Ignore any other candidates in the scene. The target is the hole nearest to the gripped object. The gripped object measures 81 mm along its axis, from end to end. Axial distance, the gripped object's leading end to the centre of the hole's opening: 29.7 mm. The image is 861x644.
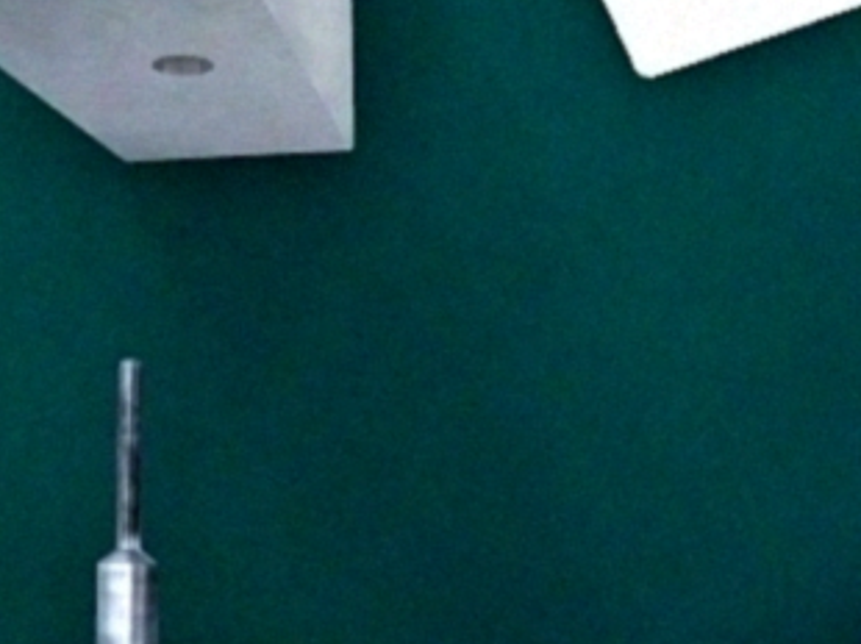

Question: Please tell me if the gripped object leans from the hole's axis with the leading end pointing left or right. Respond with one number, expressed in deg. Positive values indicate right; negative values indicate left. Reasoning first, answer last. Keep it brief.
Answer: Leading end at [131, 359]
20 mm back along its center line: [127, 572]
If it were straight, that would be at [127, 572]
The difference has a component of 0.2 px right
At about 10.72 px/mm, that's 0.2 / 10.72 = 0.0 mm
Its tail end leans asin(0.0 / 20) = 0° that way
=> 0

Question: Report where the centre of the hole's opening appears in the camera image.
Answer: [183, 65]

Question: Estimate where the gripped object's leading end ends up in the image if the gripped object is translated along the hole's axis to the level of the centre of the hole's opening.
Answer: [138, 57]

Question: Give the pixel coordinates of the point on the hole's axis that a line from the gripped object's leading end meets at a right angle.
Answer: [177, 362]

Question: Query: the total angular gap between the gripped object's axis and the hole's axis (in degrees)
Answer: 1°
